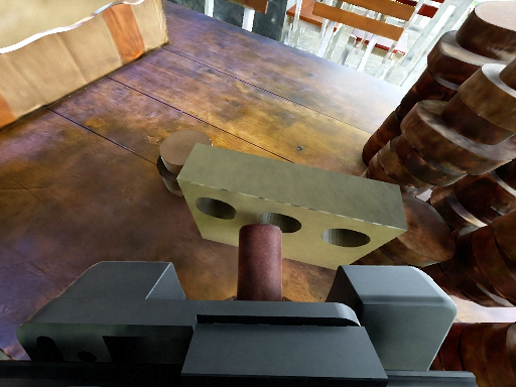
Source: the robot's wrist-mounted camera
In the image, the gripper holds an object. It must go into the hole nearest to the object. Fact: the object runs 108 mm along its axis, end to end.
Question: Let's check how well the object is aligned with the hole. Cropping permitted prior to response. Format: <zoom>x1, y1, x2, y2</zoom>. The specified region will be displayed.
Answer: <zoom>200, 190, 330, 320</zoom>
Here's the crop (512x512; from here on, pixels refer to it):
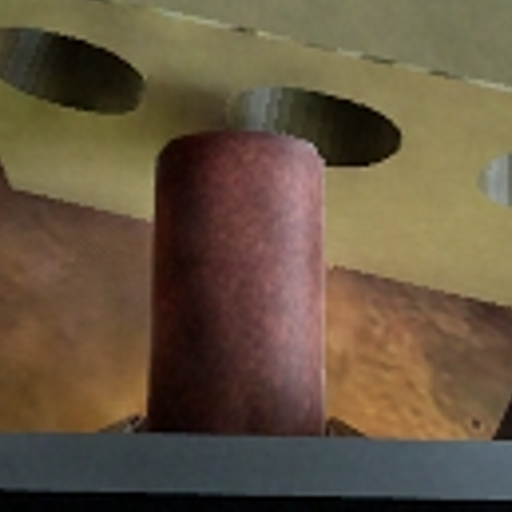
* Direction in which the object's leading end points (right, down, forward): [0.02, -0.93, 0.36]
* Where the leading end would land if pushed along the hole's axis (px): [244, 116]
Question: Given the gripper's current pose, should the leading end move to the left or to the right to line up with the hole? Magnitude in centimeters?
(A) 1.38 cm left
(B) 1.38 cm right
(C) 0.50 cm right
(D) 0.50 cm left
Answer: B
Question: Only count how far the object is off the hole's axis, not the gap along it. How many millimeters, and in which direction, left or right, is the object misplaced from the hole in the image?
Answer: 13.8 mm, left
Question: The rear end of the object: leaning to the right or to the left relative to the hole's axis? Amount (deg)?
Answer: 12° right
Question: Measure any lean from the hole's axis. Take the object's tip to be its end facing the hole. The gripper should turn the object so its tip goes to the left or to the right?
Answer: So the tip goes to the right.
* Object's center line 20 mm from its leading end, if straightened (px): [216, 238]
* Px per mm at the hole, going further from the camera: 2.2
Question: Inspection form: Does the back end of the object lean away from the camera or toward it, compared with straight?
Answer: The back end leans 13° away from the camera.
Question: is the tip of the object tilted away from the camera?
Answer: no
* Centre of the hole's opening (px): [312, 130]
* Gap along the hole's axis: 0.55 cm
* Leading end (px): [239, 140]
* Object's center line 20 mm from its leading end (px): [237, 246]
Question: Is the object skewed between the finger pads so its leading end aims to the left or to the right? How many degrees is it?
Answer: 0°
